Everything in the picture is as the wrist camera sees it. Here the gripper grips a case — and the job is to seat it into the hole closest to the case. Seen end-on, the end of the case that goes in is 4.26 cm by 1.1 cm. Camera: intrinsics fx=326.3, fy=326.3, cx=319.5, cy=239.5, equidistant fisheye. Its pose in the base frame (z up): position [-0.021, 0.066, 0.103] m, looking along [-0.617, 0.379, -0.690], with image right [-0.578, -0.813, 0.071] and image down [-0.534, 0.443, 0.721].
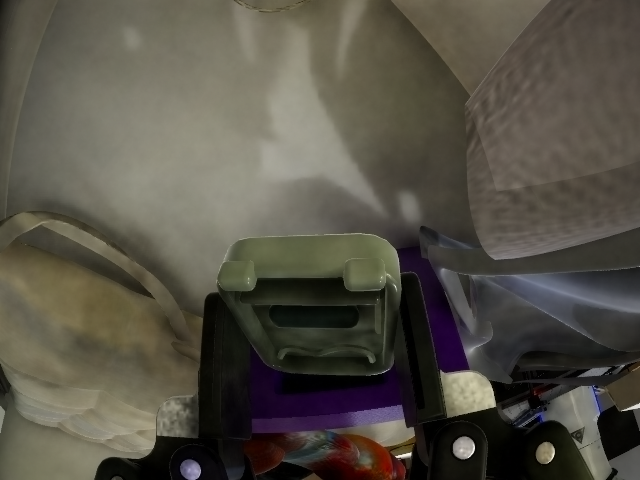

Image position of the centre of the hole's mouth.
(330, 375)
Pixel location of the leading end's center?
(331, 362)
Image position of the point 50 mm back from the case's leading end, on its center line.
(308, 269)
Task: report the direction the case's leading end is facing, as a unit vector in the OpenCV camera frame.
[0.13, 0.71, 0.69]
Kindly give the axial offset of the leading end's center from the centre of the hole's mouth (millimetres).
14 mm
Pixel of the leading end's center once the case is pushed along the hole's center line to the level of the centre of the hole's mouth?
(334, 375)
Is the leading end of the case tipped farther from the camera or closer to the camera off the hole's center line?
Closer
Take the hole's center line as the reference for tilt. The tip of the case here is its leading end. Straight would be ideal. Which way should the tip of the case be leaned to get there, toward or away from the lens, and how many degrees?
Away from the lens, 3°
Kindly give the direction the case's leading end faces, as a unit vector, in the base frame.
[-0.88, 0.47, 0.05]
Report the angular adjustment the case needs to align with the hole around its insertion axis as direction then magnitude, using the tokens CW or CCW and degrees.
CCW 9
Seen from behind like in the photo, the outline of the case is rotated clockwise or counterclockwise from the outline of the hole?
clockwise
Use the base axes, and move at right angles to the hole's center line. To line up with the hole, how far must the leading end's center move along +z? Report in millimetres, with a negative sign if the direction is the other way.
0
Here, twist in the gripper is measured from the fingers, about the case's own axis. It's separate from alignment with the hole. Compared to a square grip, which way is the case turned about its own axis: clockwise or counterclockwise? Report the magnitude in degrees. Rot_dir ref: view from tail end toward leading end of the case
Clockwise, 9°
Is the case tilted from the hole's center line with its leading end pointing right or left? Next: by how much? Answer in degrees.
Right, 1°
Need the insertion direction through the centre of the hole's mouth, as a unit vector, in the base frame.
[-0.87, 0.49, 0.00]
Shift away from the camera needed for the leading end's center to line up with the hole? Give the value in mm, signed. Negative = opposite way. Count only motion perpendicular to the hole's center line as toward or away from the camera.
0
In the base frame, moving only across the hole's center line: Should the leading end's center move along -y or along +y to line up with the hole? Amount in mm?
+y, 1 mm
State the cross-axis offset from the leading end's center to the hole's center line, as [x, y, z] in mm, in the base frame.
[0.8, 1.4, -0.2]
